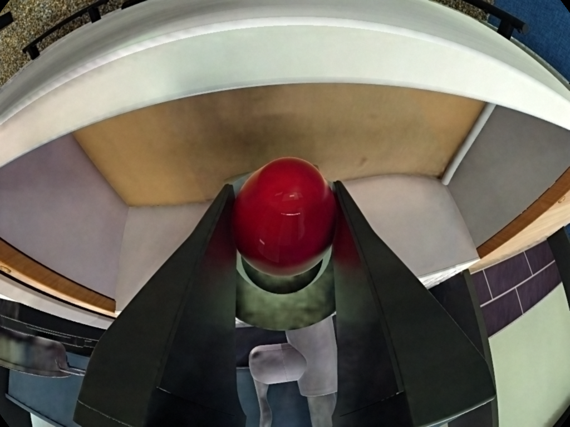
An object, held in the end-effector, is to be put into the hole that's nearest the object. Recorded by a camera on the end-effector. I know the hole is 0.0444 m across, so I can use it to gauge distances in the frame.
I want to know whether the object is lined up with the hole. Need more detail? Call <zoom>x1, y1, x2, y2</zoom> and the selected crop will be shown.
<zoom>170, 150, 360, 340</zoom>
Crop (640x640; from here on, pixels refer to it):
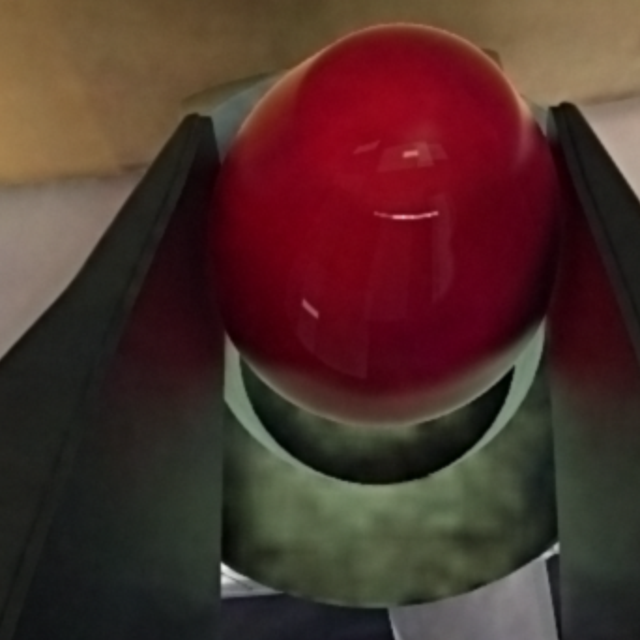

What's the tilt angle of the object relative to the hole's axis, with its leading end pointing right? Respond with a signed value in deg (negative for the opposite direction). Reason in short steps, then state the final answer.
Leading end at [378, 268]
30 mm back along its center line: [401, 157]
If it were straight, that would be at [372, 179]
The difference has a component of 28.5 px right
At about 11.22 px/mm, that's 28.5 / 11.22 = 2.5 mm
Its back end leans asin(2.5 / 30) = 5° that way, so its leading end points left
=> -5

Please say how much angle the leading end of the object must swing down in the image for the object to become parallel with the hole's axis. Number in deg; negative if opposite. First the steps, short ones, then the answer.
Leading end at [378, 268]
30 mm back along its center line: [401, 157]
If it were straight, that would be at [372, 179]
The difference has a component of 23.0 px up in the image
At about 10.36 px/mm, that's 23.0 / 10.36 = 2.2 mm
Its back end leans asin(2.2 / 30) = 4° that way, so its leading end points down in the image
=> -4

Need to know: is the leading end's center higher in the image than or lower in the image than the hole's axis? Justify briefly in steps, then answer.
Leading end at [378, 268], hole at [373, 310]
Gap along the axis ≈ 4.9 mm
Pushed straight in, it lands at [378, 278]
Its miss has a component of 32.1 px up in the image
Scale that way ≈ 7.53 px/mm
Offset = 32.1 / 7.53 = 4.3 mm
=> higher
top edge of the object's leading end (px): [377, 127]
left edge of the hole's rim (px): [203, 309]
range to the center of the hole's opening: 10.4 cm
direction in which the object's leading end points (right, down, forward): [-0.08, 0.40, 0.91]
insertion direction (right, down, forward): [0.01, 0.33, 0.94]
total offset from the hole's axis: 4.3 mm
